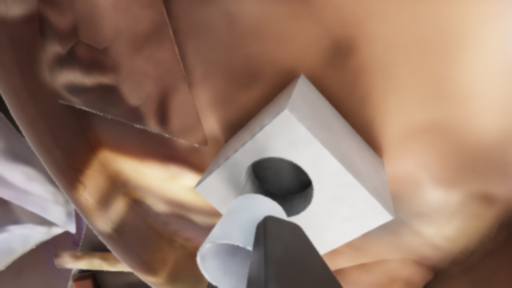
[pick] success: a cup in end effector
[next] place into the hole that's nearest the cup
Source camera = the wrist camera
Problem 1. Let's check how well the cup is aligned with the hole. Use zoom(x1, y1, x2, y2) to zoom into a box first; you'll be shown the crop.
zoom(190, 98, 380, 288)
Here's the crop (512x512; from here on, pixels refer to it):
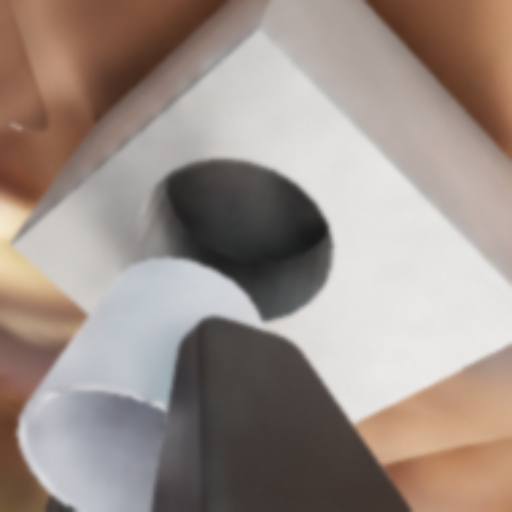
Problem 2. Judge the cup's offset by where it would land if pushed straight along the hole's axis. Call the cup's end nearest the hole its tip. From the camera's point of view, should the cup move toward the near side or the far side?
Toward the near side.
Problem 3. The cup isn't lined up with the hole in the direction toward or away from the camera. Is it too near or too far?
Too far
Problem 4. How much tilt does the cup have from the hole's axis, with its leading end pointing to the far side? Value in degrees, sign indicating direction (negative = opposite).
-5
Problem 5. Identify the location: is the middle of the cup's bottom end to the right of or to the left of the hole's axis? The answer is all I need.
Left
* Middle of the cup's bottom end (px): [184, 320]
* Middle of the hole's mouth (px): [233, 244]
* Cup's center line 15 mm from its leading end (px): [141, 429]
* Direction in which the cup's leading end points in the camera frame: [0.29, -0.51, 0.81]
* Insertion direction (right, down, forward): [0.24, -0.45, 0.86]
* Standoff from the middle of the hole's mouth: 0.52 cm
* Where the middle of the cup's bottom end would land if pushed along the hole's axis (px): [195, 290]
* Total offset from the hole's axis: 0.84 cm
